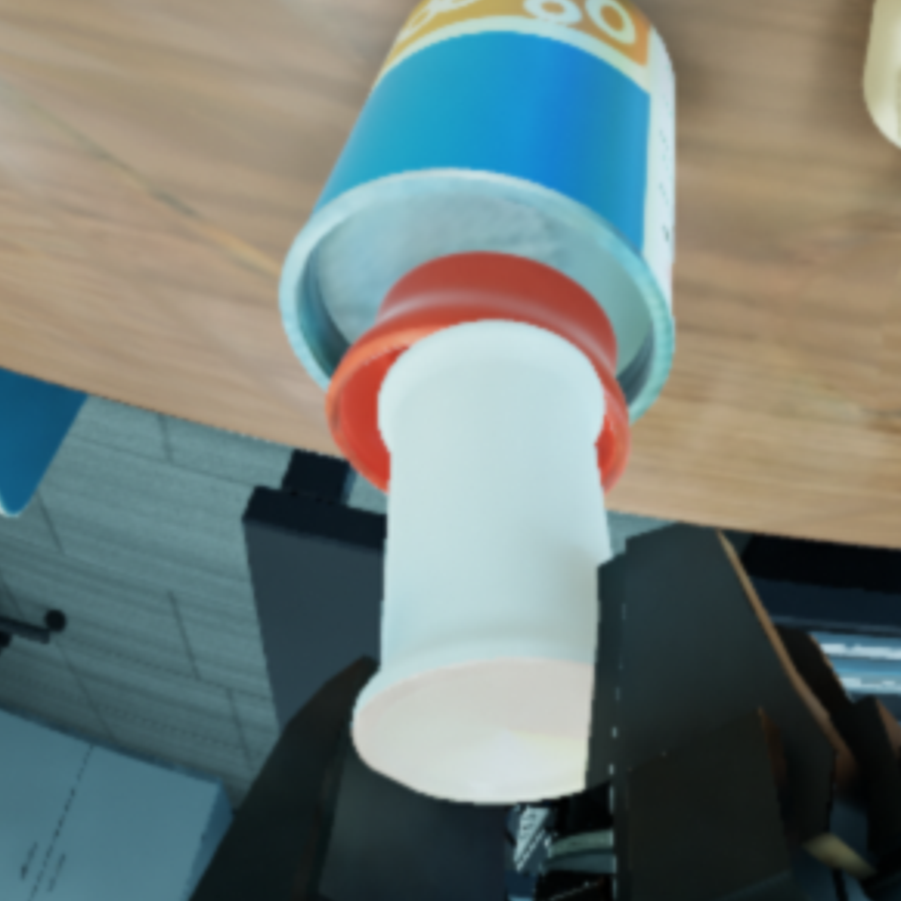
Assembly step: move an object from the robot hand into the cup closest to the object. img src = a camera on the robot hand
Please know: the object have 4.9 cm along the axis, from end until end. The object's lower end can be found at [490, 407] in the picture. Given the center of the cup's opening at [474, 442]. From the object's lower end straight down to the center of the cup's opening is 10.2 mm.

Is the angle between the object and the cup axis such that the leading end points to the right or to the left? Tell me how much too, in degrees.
Left, 10 degrees
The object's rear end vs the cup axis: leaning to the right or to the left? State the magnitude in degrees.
Right, 10 degrees
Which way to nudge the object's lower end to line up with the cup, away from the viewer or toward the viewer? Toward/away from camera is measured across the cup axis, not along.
Away
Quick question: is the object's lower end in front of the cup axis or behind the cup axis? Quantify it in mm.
In front, 21.4 mm
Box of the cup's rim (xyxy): [338, 344, 614, 521]
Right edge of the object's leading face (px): [600, 417]
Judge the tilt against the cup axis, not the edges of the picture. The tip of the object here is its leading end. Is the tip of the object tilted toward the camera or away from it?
away
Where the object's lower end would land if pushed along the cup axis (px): [502, 351]
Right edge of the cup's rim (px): [611, 469]
